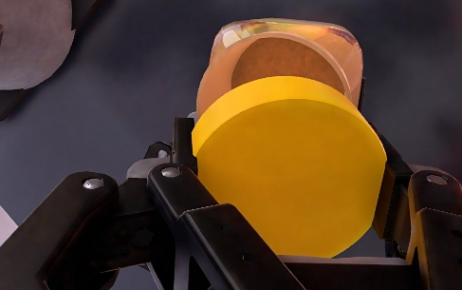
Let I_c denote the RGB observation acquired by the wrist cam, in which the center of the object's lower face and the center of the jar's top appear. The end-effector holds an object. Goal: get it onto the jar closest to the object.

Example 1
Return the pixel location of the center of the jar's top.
(271, 111)
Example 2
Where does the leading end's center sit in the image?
(277, 162)
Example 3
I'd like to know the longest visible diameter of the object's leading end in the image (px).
187 px
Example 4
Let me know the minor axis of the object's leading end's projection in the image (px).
159 px
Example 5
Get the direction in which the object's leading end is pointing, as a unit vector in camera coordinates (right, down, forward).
[-0.01, -0.39, 0.92]
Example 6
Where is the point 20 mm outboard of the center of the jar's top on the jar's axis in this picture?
(262, 123)
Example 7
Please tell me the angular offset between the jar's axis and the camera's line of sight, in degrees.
13°
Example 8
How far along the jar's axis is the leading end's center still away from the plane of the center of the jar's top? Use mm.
Can't tell exactly when looking along the axis: probably 6 to 23 mm. A side view would help.
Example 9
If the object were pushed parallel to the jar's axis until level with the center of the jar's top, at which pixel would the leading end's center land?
(282, 149)
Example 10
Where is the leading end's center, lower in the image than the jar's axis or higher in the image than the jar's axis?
Lower
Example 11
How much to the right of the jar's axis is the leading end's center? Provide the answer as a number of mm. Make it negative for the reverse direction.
4.4
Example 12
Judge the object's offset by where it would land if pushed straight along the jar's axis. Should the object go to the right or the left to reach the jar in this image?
The left
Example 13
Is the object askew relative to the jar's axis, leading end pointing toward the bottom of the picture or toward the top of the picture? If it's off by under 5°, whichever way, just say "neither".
Up
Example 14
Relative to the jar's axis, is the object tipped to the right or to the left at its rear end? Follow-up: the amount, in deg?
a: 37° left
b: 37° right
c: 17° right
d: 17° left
c
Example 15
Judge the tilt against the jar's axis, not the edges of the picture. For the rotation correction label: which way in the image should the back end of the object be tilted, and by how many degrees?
Left, 17°
